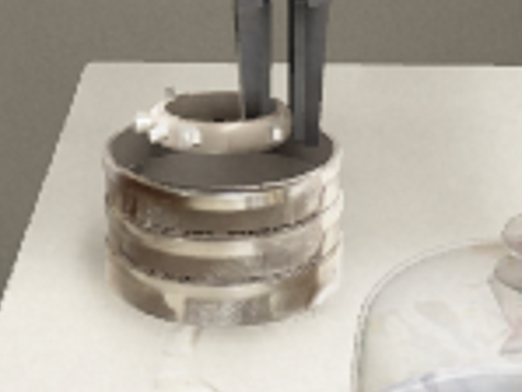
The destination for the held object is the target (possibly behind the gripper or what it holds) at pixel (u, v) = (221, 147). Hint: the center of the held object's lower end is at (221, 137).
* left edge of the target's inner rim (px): (108, 147)
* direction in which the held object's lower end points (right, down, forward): [0.01, 0.98, 0.22]
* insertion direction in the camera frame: [0.01, 0.96, 0.29]
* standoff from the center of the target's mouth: 2.9 mm
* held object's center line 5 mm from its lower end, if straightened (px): (221, 120)
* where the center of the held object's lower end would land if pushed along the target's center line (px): (221, 146)
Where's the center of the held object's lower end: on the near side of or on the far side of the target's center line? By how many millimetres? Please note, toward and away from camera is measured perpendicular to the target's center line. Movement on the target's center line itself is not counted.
Hard to tell from this view: somewhere between 10.0 mm to the near side and 2.0 mm to the far side. I'd look again from closer, or from another side.
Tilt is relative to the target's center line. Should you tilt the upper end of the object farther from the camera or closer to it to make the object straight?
closer
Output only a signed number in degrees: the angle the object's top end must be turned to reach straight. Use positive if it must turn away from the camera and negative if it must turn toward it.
-4
